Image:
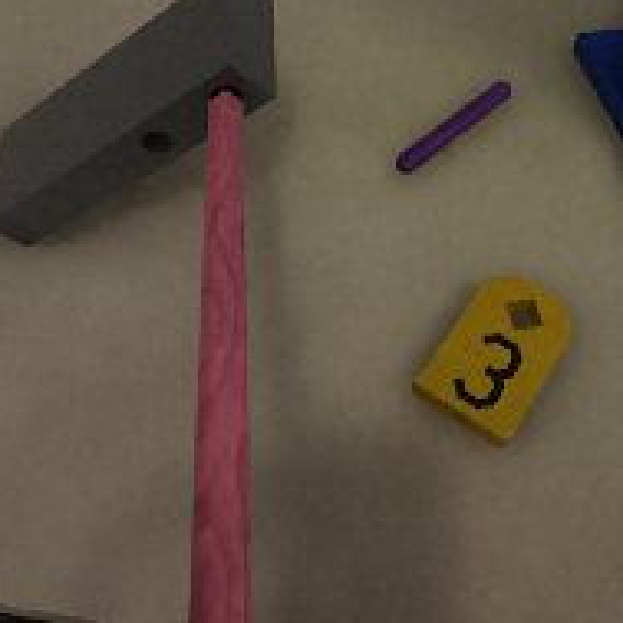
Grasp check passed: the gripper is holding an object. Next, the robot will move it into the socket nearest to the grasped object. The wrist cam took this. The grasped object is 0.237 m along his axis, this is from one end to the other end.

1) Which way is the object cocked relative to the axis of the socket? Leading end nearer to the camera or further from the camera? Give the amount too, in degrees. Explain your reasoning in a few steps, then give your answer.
If it were straight, the object would be seen about 48° from end-on
It's seen about 29° from end-on
Its tail end leans 48 - 29 = 19° nearer to the camera, so its leading end points further from the camera
Answer: Further, 19°

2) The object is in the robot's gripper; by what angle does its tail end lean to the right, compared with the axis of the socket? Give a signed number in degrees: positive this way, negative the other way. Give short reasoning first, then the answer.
Leading end at (225, 95)
50 mm back along its center line: (224, 199)
If it were straight, that would be at (222, 248)
The difference has a component of 1.1 px to the right
At about 4.2 px/mm, that's 1.1 / 4.2 = 0.3 mm
Its tail end leans asin(0.3 / 50) = 0° that way
Answer: 0

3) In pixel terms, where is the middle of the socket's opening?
(227, 98)

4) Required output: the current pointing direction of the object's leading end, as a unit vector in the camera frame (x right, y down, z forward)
[0.00, -0.48, 0.88]

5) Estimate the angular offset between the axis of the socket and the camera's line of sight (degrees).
49°

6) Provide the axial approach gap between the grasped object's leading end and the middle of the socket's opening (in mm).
1.1 mm

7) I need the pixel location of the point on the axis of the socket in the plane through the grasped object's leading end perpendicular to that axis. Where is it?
(227, 100)

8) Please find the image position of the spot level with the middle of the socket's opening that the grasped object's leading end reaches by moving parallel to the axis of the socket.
(225, 92)
